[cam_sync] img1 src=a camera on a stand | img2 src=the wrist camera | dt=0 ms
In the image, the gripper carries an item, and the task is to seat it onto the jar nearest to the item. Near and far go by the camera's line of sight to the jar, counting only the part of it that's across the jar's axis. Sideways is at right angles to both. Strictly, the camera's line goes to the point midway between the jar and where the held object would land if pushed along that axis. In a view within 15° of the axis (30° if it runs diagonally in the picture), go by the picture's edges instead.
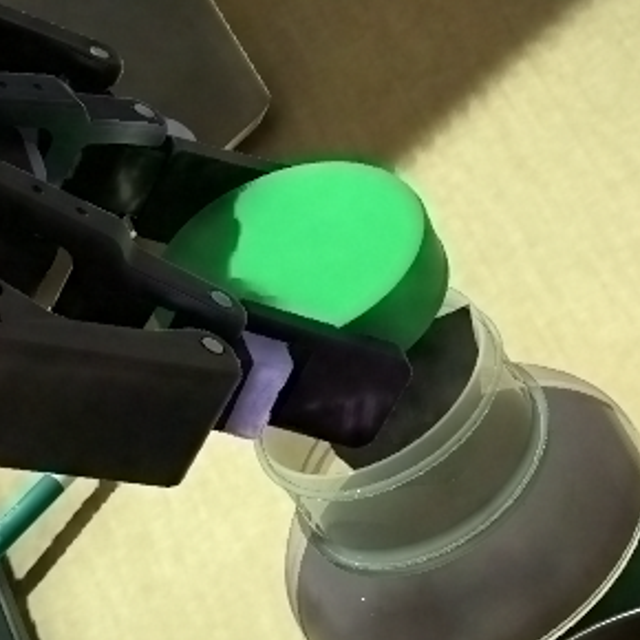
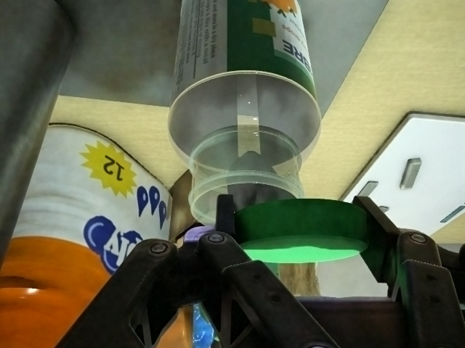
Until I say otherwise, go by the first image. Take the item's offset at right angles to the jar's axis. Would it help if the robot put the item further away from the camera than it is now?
No
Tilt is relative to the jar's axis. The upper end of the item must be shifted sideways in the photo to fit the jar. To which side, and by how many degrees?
Left, 9°
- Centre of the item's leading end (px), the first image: (307, 304)
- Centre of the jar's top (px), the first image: (366, 377)
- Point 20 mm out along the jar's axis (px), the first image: (320, 310)
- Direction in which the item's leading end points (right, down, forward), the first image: [0.28, 0.70, 0.66]
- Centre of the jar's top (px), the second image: (246, 211)
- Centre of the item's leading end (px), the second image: (295, 220)
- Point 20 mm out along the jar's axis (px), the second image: (247, 252)
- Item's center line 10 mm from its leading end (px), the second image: (297, 243)
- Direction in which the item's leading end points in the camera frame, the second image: [0.00, -0.92, 0.40]
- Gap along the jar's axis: 6.7 mm
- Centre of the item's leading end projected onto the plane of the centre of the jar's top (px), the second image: (294, 207)
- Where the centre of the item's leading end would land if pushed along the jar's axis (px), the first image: (322, 326)
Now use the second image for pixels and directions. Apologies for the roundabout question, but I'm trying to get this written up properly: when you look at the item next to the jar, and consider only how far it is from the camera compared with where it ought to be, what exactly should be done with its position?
Move it farther from the camera
